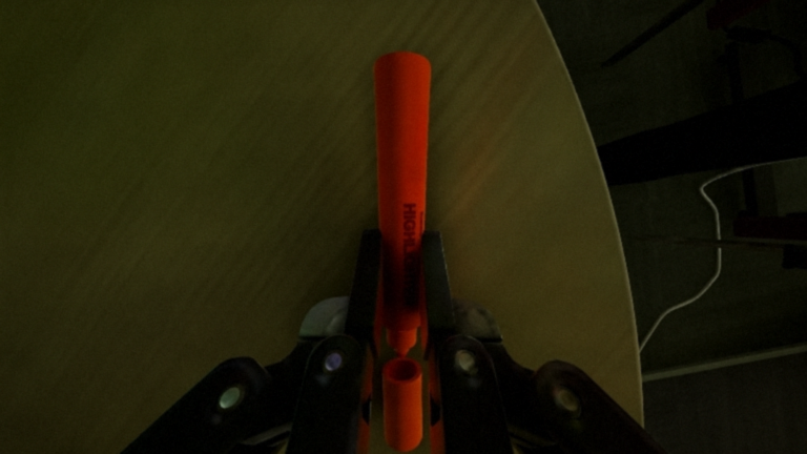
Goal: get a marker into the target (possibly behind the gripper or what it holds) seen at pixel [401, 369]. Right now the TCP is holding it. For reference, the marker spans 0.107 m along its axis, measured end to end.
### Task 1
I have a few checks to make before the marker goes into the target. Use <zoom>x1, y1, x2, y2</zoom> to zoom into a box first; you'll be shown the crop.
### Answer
<zoom>330, 270, 480, 420</zoom>
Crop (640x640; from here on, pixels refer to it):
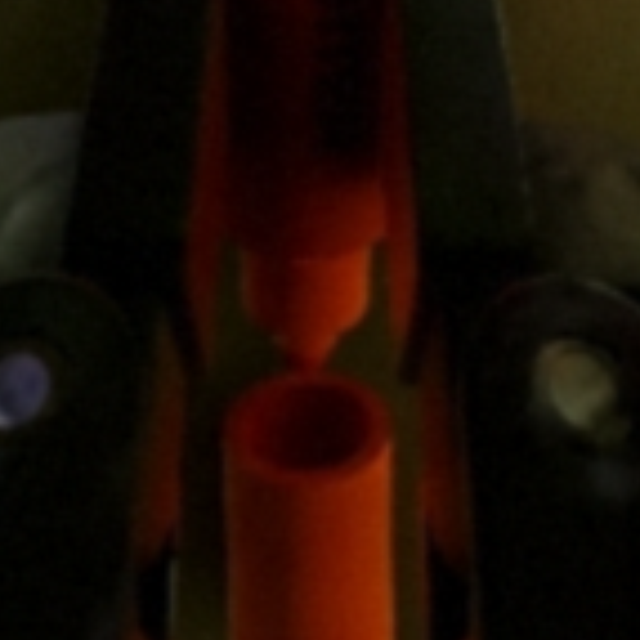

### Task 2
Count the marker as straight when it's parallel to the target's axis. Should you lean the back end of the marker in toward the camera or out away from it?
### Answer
away

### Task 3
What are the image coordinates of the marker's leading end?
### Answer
(305, 381)

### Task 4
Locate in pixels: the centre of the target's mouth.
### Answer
(306, 423)

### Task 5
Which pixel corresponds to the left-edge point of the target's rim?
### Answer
(241, 425)

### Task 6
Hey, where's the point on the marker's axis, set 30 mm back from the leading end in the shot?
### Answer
(305, 85)

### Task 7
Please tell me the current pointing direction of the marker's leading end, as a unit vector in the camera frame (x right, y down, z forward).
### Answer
[0.00, 0.98, 0.18]

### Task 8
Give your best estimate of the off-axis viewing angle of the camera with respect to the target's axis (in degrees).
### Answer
55°

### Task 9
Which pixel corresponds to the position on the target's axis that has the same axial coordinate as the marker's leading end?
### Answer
(305, 383)

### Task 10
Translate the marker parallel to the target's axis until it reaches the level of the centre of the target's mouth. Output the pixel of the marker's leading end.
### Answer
(305, 421)
